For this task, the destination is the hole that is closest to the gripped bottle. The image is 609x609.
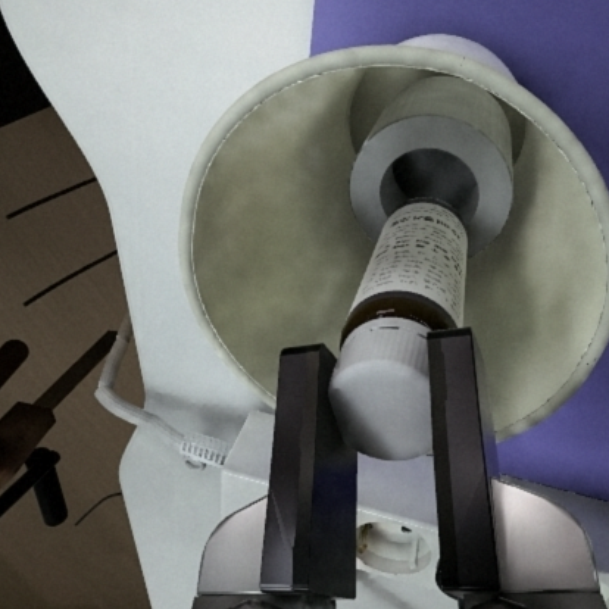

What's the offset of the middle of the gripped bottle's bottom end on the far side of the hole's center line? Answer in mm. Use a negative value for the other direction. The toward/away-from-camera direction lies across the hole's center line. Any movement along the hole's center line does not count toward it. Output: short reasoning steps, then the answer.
Leading end at [425, 234], hole at [428, 196]
Gap along the axis ≈ 3.2 mm
Pushed straight in, it lands at [426, 229]
Its miss has a component of 33.3 px further from the camera
Scale that way ≈ 3.15 px/mm
Offset = 33.3 / 3.15 = 10.6 mm
Final answer: 10.6
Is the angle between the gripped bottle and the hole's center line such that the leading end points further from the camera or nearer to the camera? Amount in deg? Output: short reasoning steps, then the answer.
If it were straight, the gripped bottle would be seen about 28° from end-on
It's seen about 23° from end-on
Its back end leans 28 - 23 = 5° nearer to the camera, so its leading end points further from the camera
Final answer: 5 degrees further
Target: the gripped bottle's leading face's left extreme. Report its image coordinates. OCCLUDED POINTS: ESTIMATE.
[385, 225]
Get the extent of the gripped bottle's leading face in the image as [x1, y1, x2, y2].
[384, 195, 467, 271]
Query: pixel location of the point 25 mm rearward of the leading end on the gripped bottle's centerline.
[416, 272]
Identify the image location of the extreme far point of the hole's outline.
[418, 238]
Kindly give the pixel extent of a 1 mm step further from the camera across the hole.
3.3
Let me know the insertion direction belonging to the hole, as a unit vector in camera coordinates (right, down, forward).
[0.20, -0.50, 0.84]
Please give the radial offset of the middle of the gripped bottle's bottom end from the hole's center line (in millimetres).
10.7
